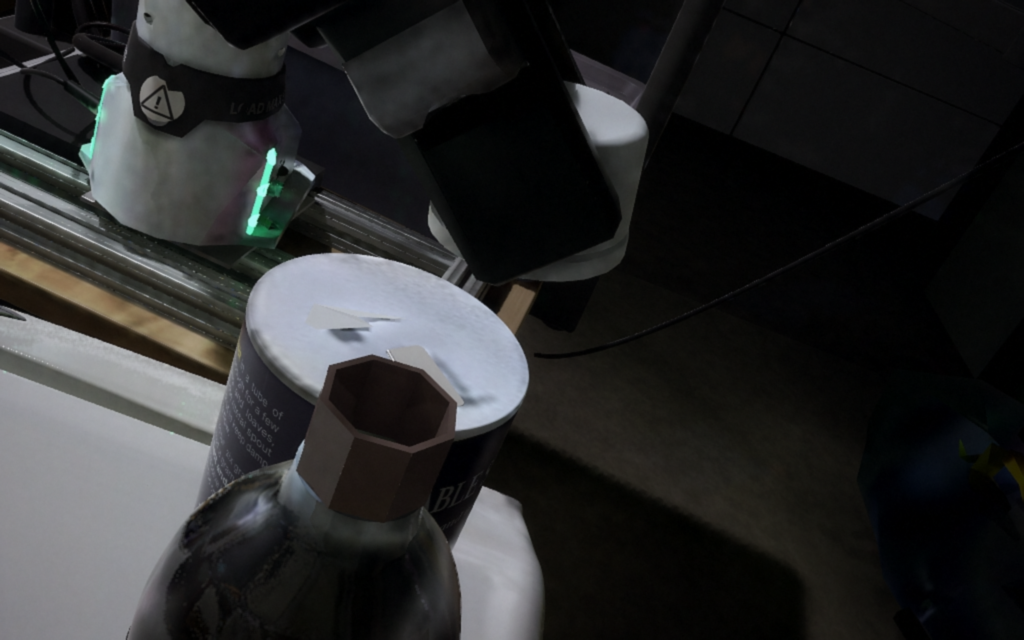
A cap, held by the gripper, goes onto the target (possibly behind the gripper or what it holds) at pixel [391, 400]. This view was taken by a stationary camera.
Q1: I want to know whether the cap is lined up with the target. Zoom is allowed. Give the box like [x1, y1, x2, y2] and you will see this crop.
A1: [250, 70, 740, 560]
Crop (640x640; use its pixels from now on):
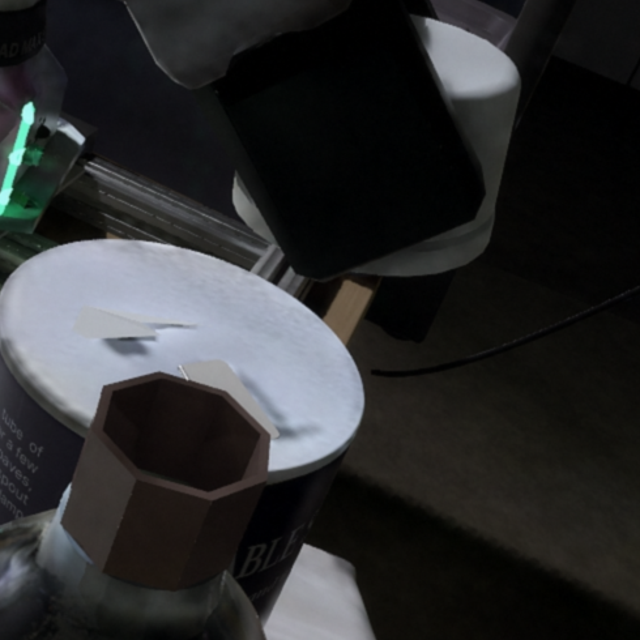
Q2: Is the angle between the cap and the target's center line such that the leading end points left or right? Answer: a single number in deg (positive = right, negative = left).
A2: +12
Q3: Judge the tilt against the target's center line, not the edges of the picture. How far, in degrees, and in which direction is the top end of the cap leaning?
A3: 12° to the left
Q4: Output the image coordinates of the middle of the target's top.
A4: (184, 431)
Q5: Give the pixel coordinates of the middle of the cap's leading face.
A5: (361, 212)
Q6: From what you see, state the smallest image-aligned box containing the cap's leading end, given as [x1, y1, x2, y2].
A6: [232, 157, 488, 277]
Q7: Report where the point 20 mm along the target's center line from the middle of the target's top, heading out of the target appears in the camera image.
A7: (231, 311)
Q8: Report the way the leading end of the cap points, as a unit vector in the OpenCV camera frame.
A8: [-0.15, 0.84, 0.51]
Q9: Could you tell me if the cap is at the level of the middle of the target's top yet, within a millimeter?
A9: No
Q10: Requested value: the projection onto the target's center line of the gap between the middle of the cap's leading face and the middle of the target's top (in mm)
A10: 38.9 mm
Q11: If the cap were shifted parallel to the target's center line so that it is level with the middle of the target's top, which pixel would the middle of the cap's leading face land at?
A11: (257, 456)
